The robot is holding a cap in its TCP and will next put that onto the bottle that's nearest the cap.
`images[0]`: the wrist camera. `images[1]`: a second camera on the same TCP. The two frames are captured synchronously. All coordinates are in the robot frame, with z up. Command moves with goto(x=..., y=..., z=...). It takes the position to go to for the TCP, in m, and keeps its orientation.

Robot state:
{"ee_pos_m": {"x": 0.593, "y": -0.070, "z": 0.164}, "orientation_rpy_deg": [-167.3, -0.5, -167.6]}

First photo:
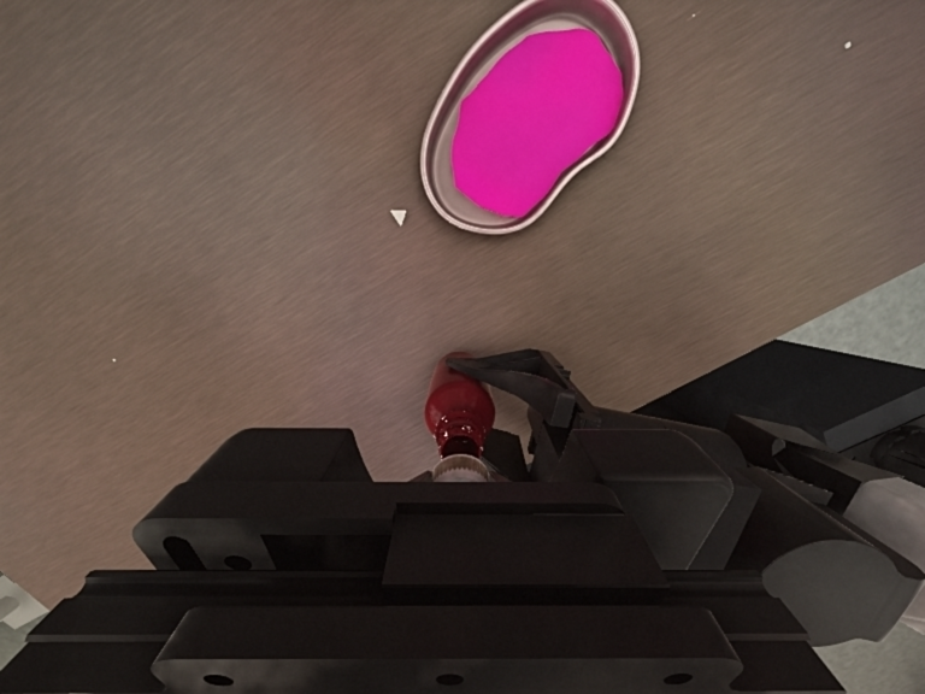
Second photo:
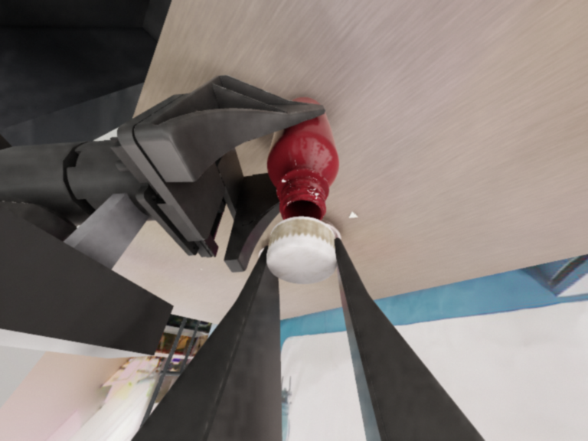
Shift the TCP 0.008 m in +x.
goto(x=0.601, y=-0.070, z=0.164)

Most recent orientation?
[-167.3, -0.5, -167.6]
